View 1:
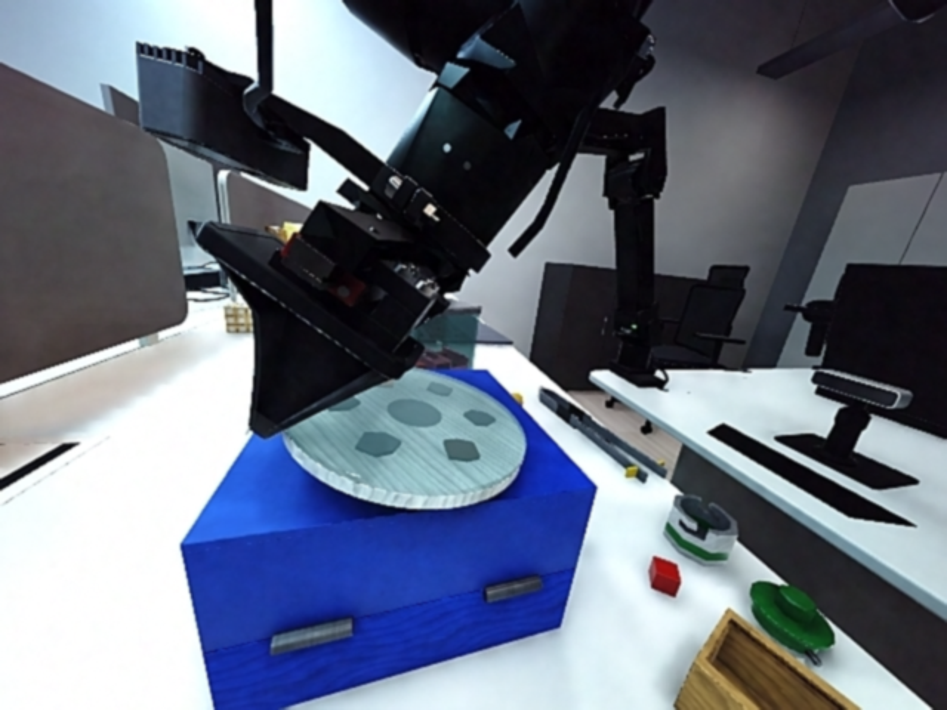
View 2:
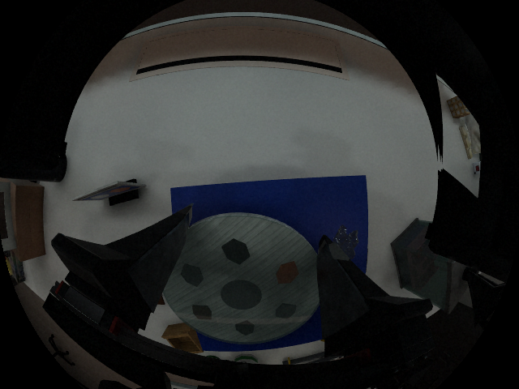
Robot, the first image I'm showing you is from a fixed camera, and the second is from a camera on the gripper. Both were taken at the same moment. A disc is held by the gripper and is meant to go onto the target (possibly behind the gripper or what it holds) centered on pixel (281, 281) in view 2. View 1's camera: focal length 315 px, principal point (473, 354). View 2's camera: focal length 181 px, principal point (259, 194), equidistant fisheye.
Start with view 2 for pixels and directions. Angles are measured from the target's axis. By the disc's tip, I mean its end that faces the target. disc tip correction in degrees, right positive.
-3
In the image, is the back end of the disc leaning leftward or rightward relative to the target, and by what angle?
Leftward, 3°
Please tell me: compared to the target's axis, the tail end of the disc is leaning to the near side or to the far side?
Far side
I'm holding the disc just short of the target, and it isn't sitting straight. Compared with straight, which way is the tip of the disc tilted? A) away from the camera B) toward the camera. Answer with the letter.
B
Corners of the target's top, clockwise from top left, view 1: (293, 369), (487, 369), (599, 487), (176, 546)
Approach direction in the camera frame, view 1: [-0.11, 0.95, 0.29]
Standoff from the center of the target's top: 12.4 mm
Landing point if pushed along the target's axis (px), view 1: (411, 441)
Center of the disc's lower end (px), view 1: (412, 421)
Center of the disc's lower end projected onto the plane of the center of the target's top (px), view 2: (241, 283)
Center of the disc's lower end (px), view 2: (241, 290)
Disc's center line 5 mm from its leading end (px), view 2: (241, 294)
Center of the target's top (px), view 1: (409, 413)
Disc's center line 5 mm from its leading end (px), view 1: (414, 413)
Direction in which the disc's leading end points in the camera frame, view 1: [-0.26, 0.93, 0.26]
